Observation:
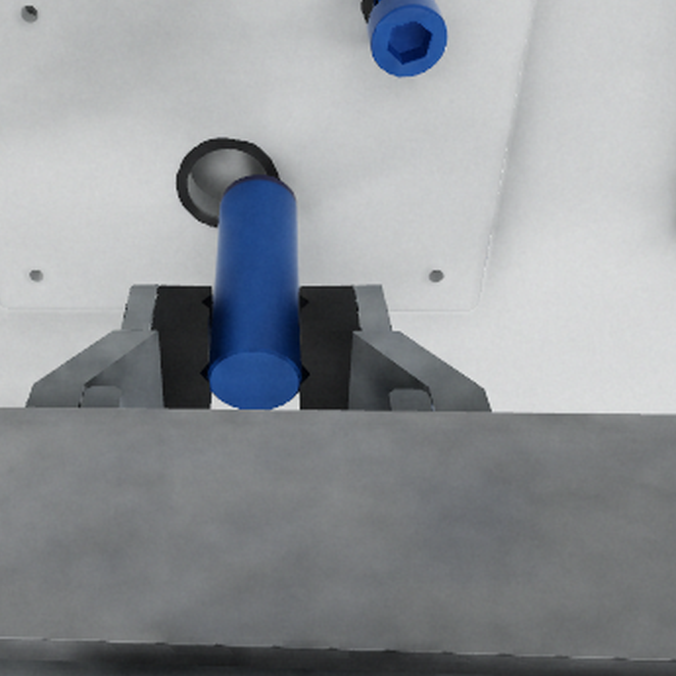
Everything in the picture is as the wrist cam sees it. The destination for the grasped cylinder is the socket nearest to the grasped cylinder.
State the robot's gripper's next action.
Tilt the grasped cylinder's back end 5° nearer to the camera, pivoting on its leading end. Shift the grasped cylinder 6.6 mm to the left and 2.4 mm nearer to the camera. Then slide it straight in.
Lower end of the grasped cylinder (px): (258, 205)
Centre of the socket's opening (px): (227, 185)
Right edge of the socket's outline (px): (268, 187)
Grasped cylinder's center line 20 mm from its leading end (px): (257, 266)
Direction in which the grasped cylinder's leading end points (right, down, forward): [0.08, -0.68, 0.73]
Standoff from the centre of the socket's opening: 3.5 mm
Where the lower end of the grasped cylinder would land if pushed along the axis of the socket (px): (258, 196)
